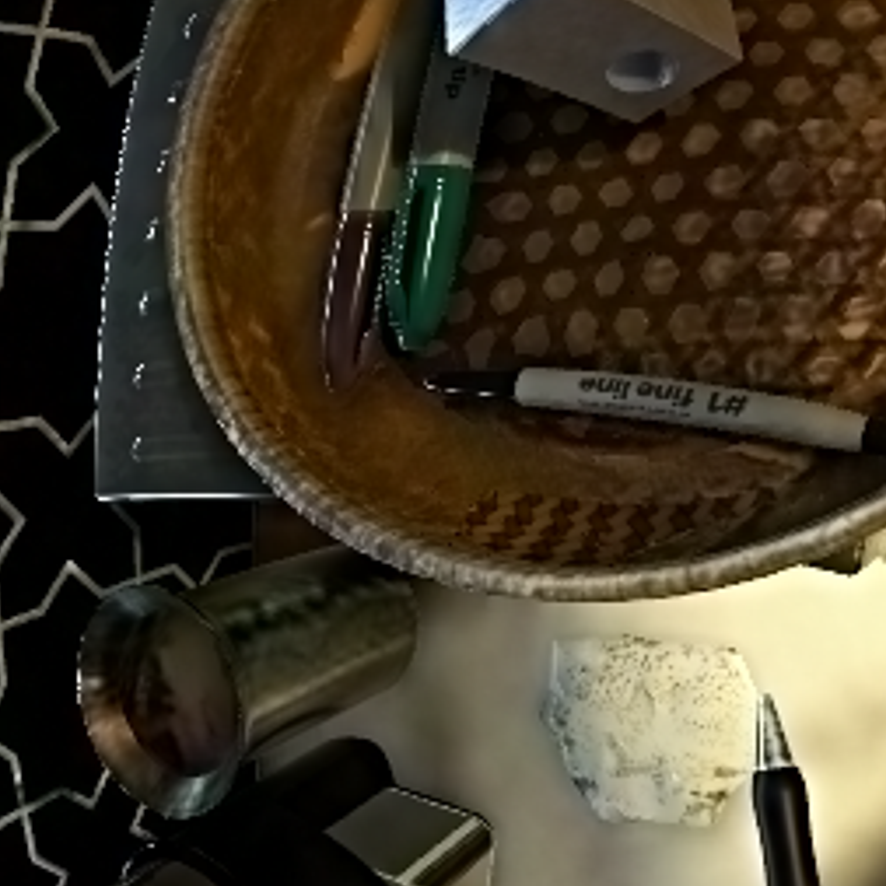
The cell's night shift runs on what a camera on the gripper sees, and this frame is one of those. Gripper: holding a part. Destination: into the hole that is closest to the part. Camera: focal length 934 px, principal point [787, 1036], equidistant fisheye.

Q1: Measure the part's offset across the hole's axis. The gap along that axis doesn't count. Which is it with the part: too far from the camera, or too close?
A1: Too far from the camera, 3.4 mm.
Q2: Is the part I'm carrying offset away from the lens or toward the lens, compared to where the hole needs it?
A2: It's offset away from the lens.
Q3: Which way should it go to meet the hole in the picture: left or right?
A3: Left
